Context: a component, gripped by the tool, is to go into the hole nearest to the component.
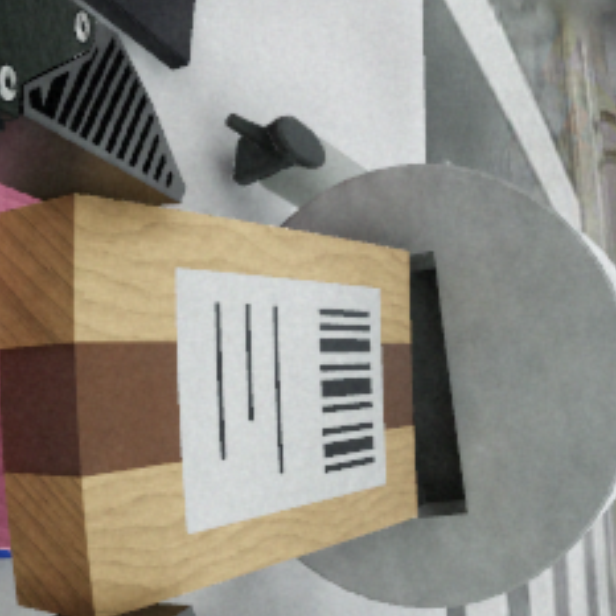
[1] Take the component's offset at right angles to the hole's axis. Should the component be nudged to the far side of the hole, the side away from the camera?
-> No

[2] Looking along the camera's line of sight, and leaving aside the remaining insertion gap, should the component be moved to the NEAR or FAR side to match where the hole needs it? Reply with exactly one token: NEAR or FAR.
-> NEAR

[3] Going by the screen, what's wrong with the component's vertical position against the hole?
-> It's high

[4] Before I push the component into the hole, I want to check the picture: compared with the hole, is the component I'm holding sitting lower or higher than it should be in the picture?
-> higher

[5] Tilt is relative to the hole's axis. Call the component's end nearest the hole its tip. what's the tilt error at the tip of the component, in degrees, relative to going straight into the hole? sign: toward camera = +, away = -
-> +9.1°

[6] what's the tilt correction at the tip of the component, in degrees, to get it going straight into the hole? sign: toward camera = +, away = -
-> -9.1°

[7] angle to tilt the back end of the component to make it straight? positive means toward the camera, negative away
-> +9.1°

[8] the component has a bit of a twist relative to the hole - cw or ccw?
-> cw

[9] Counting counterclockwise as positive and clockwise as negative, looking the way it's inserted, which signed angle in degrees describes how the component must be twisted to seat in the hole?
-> 5.8°

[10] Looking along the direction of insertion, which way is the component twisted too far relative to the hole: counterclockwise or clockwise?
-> clockwise
